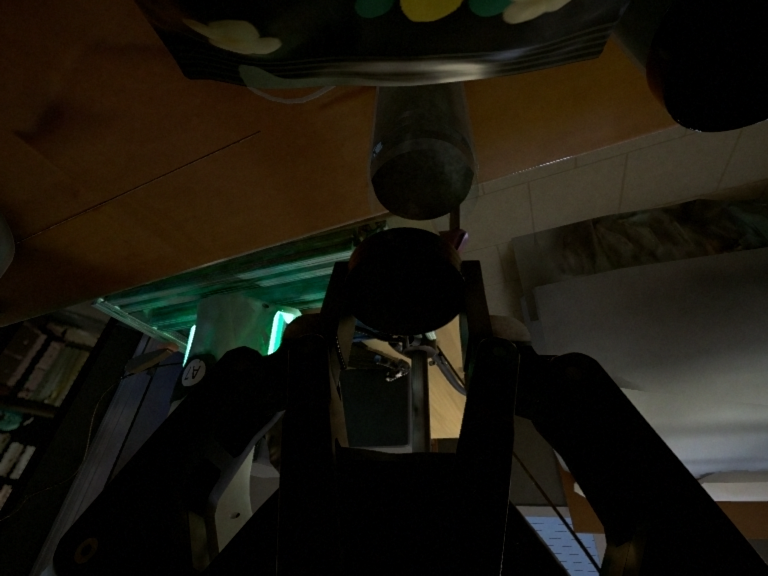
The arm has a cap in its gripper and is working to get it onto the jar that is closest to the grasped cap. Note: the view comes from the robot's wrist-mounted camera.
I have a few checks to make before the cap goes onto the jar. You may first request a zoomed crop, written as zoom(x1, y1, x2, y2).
zoom(320, 120, 570, 370)
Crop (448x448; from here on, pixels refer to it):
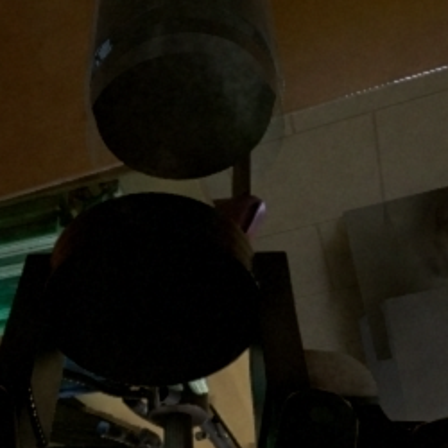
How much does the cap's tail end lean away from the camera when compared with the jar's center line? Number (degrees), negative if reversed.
-10
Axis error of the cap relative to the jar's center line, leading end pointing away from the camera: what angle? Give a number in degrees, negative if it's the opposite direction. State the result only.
10
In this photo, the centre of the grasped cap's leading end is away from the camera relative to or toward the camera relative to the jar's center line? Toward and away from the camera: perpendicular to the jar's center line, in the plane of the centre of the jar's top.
Away
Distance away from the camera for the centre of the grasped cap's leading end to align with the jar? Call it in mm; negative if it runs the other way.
-24
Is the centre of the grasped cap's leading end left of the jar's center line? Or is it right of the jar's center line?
Left
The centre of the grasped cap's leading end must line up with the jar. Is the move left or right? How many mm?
Right, 7 mm
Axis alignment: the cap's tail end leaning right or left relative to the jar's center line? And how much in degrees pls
0 degrees
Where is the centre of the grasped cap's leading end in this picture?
(151, 277)
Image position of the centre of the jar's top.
(182, 114)
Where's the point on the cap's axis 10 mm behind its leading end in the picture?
(151, 309)
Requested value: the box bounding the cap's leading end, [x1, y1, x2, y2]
[49, 190, 256, 345]
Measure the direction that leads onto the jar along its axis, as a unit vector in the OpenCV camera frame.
[0.04, -0.81, 0.58]
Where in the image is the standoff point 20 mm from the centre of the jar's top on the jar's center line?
(184, 182)
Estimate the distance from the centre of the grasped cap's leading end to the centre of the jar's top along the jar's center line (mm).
24 mm
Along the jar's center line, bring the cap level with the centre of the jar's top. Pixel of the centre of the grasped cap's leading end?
(152, 198)
